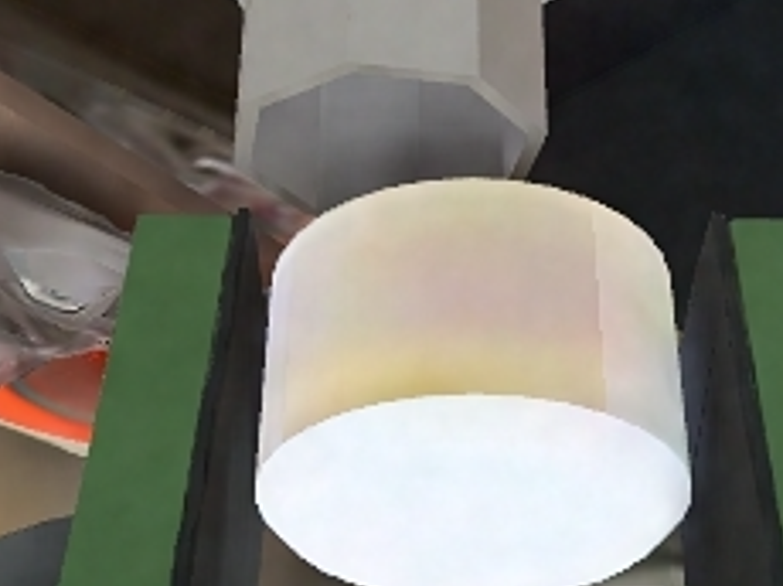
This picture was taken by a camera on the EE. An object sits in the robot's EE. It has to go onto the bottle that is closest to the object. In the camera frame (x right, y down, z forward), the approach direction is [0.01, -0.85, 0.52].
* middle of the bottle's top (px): (386, 152)
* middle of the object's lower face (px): (470, 296)
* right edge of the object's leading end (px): (668, 298)
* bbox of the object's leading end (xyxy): [272, 177, 669, 394]
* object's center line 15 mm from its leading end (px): (472, 460)
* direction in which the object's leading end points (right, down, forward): [0.01, -0.79, 0.61]
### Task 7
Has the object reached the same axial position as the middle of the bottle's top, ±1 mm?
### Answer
no
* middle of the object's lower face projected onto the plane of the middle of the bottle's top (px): (470, 168)
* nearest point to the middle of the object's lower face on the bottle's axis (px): (382, 281)
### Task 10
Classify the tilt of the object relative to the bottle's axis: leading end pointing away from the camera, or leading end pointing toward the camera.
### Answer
away
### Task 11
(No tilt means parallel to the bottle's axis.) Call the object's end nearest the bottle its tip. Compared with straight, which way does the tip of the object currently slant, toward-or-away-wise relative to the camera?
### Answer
Away from the camera
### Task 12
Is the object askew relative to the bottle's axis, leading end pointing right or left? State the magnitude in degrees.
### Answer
0 degrees
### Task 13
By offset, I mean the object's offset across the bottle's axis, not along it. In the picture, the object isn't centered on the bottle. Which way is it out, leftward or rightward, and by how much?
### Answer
Rightward, 7 mm
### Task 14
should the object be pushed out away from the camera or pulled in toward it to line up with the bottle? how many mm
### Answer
pulled in toward the camera, 2 mm
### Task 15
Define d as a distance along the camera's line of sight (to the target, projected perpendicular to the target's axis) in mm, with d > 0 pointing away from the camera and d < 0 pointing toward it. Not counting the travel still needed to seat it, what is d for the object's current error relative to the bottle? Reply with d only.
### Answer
2
